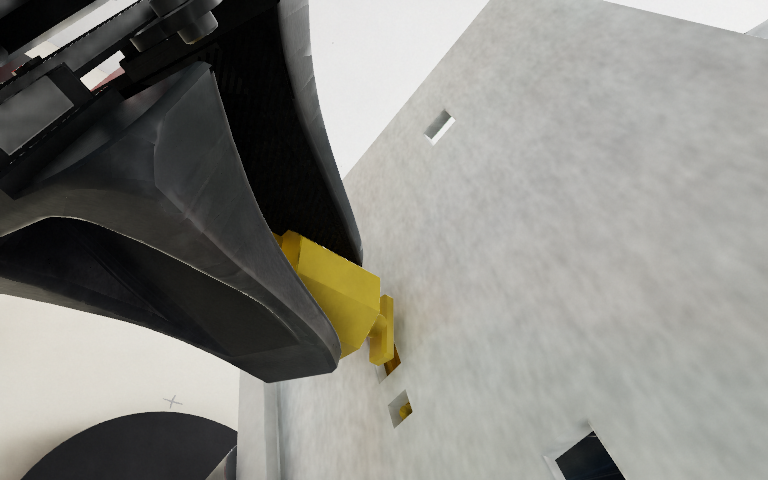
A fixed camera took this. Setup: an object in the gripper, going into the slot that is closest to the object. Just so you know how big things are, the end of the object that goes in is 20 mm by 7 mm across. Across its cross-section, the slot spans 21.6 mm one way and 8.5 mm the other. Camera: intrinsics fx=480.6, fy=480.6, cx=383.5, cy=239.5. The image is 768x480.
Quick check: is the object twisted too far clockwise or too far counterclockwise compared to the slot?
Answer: clockwise
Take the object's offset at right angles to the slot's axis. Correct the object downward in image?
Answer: Yes
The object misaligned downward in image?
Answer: No
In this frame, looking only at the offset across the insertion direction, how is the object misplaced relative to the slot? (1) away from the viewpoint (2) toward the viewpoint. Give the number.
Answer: 2
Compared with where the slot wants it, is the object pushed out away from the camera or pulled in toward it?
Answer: Pulled in
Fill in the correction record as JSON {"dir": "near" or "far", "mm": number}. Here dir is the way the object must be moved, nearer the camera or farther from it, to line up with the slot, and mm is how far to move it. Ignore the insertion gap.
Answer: {"dir": "far", "mm": 5}
